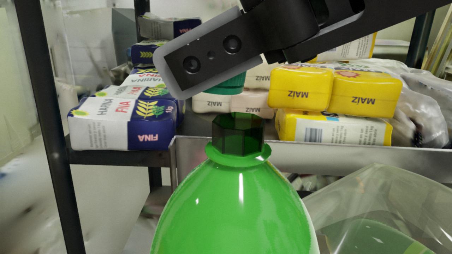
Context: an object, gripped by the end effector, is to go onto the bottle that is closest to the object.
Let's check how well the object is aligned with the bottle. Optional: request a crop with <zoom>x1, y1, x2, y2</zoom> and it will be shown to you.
<zoom>90, 0, 290, 200</zoom>
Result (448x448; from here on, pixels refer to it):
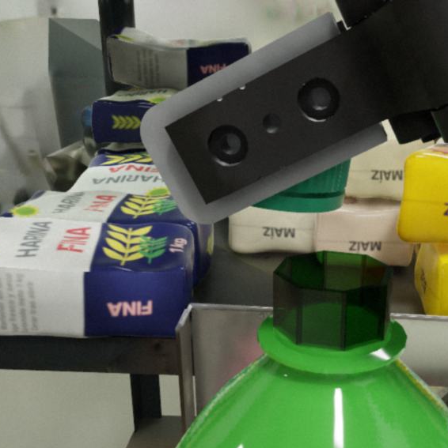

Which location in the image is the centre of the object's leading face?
[267, 190]

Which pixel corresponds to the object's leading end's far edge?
[270, 174]

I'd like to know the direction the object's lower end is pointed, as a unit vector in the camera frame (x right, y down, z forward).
[-0.17, 0.92, 0.35]

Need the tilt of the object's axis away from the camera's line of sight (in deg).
77 deg

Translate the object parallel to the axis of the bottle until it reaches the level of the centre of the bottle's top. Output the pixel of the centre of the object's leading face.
[267, 268]

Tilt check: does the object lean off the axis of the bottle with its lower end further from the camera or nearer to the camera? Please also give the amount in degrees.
nearer, 1 deg

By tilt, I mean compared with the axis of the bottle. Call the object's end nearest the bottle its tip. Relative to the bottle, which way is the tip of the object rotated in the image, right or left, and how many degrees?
Left, 9 degrees
